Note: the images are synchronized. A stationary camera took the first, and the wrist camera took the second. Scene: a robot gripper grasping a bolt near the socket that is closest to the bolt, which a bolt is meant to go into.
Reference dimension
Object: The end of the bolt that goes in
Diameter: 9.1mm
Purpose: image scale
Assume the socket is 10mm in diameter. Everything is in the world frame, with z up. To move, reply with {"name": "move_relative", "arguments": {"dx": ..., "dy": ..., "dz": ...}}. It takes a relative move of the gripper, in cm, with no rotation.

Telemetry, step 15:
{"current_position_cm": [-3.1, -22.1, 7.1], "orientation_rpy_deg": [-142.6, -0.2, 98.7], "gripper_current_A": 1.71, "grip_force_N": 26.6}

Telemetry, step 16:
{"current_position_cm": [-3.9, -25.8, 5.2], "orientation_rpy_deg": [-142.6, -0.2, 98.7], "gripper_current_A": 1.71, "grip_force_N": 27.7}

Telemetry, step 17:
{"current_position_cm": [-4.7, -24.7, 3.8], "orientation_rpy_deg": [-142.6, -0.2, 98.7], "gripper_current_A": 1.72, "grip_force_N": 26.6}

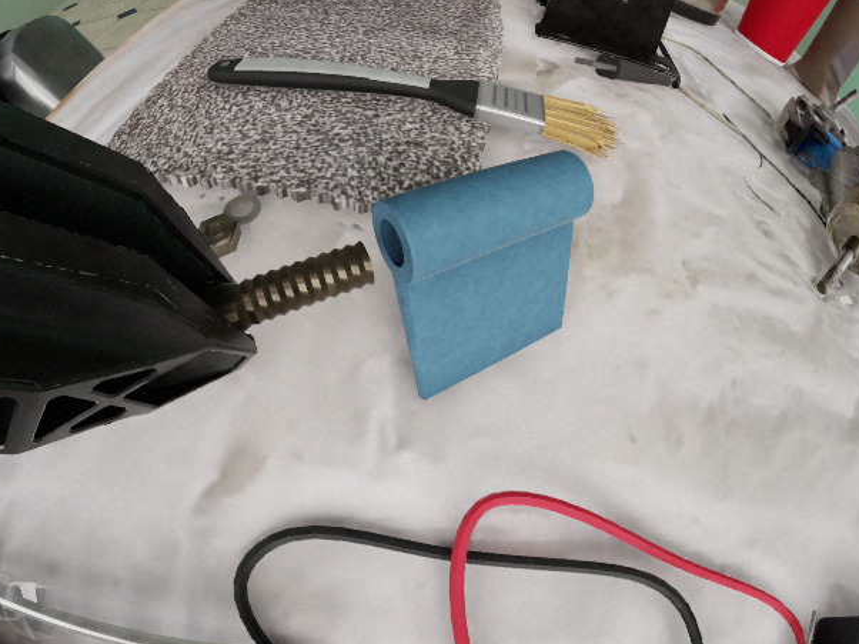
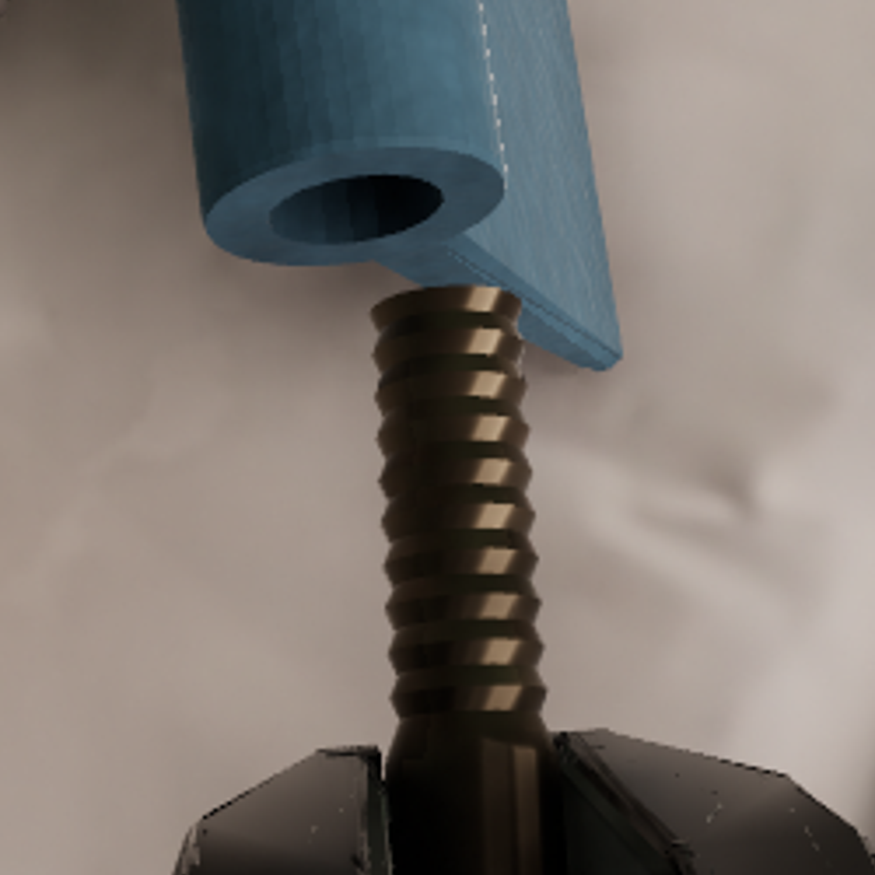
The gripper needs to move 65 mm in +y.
{"name": "move_relative", "arguments": {"dx": 0.0, "dy": 6.5, "dz": 0.0}}
